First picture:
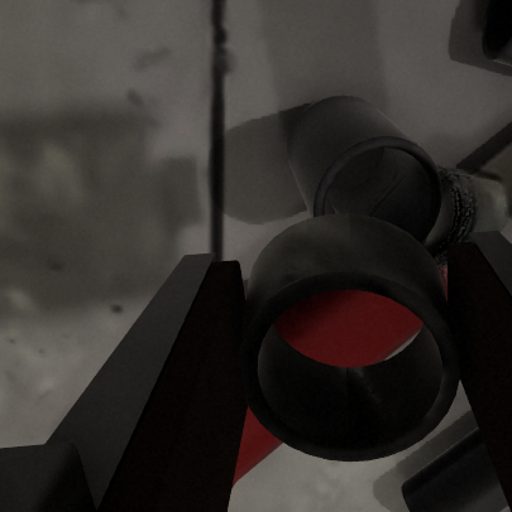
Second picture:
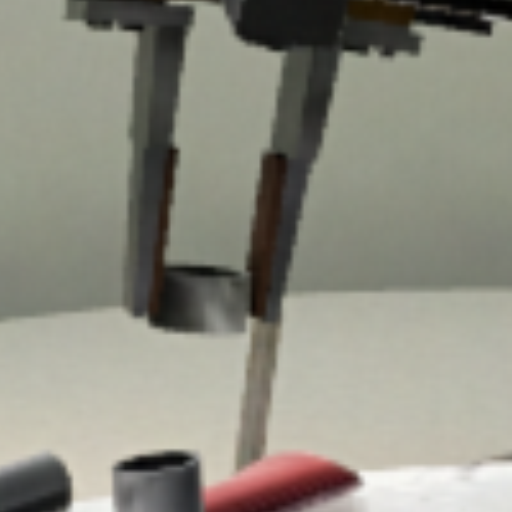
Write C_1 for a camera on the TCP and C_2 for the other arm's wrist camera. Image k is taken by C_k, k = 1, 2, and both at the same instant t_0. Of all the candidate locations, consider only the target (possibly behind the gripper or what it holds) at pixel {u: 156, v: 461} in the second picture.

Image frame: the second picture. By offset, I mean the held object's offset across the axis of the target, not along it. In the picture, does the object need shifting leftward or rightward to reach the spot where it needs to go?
It needs shifting leftward.

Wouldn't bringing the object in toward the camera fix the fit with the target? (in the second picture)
Yes

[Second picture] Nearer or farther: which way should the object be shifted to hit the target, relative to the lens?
Nearer

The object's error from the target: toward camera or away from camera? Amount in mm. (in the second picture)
Away from camera, 2 mm.

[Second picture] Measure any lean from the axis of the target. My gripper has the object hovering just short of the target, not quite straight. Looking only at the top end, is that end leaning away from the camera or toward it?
Away from the camera.

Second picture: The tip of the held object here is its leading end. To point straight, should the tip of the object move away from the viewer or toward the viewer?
away

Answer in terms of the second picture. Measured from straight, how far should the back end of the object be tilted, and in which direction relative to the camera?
3°, toward the camera

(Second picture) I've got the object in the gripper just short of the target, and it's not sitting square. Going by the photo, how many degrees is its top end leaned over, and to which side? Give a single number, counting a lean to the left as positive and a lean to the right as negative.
-10°

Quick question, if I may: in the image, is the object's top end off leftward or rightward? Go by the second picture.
It is off 10° rightward.
